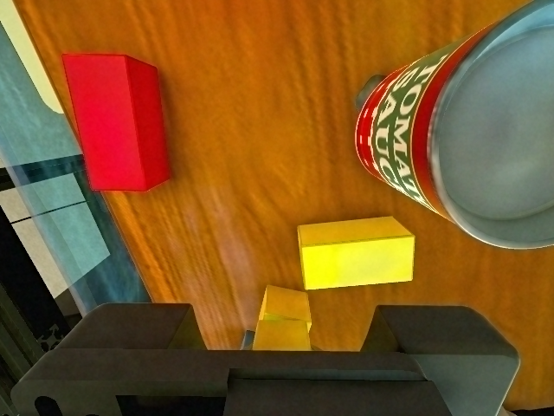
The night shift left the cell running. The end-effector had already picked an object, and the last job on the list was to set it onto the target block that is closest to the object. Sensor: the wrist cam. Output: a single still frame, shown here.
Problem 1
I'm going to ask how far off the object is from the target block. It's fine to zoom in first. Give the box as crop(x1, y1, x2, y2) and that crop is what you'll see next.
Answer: crop(230, 290, 350, 410)
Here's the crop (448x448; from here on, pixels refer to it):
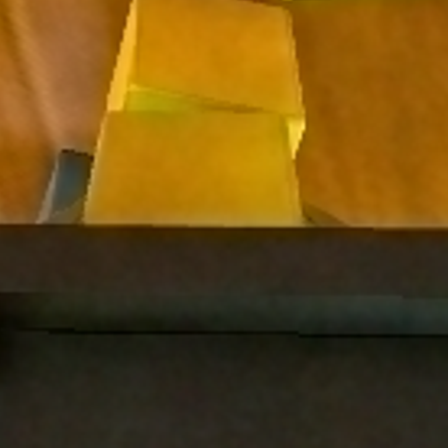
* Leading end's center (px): (195, 199)
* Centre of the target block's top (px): (197, 174)
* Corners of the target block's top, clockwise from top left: (127, 85), (308, 121), (263, 257), (91, 225)
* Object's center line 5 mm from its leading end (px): (195, 219)
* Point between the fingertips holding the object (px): (188, 224)
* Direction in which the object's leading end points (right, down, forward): [0.02, -0.11, 0.99]
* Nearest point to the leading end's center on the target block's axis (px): (197, 200)
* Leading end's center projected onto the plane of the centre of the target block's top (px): (195, 173)
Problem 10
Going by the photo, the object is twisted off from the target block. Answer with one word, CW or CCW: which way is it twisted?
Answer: CCW
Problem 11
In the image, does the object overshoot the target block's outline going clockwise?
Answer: No.
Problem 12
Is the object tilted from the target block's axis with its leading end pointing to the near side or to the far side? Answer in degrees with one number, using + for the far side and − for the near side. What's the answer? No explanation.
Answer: +13
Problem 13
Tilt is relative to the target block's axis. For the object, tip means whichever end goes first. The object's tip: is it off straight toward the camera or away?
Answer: Away, by 13°.
